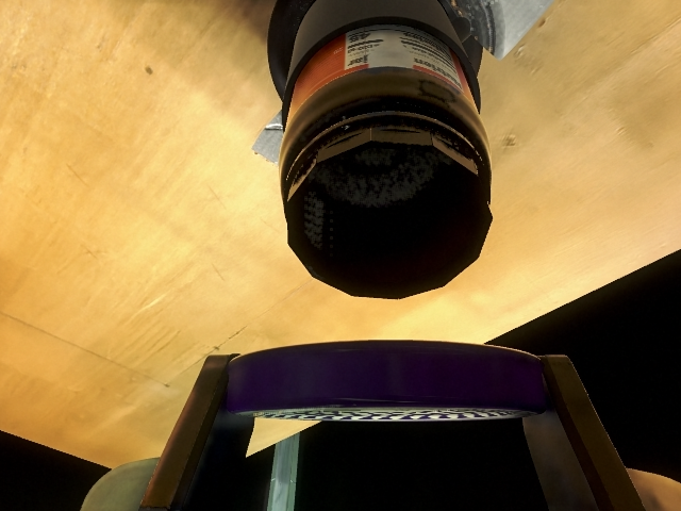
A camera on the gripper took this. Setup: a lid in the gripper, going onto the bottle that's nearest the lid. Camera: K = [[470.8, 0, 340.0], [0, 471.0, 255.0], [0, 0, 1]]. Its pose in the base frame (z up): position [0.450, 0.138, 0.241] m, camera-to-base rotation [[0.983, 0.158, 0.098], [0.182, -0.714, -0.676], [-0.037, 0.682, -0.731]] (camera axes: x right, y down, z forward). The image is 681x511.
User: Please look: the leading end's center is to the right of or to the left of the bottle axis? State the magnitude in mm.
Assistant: 2.8 mm left
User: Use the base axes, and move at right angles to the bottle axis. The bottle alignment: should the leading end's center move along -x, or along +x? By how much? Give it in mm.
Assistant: 2.7 mm +x
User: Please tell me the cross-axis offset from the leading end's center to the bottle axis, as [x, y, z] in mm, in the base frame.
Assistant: [2.7, 1.0, 0.0]
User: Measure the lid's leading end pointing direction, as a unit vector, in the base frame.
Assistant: [-0.10, 0.42, -0.90]
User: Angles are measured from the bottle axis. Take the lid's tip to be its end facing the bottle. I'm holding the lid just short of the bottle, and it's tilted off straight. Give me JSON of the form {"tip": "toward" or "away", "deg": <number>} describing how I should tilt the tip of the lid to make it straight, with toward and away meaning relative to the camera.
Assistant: {"tip": "away", "deg": 25.3}
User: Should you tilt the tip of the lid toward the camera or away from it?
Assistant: away
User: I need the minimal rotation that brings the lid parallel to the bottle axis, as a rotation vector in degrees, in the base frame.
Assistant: [-25, -6, 0]
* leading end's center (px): (381, 369)
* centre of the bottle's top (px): (386, 231)
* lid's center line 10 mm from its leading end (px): (382, 417)
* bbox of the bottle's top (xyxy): [286, 142, 491, 298]
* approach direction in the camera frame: [0.04, -0.68, 0.73]
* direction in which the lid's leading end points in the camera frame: [0.01, -0.93, 0.37]
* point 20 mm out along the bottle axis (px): (389, 280)
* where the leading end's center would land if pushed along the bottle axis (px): (377, 233)
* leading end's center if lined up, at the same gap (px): (394, 368)
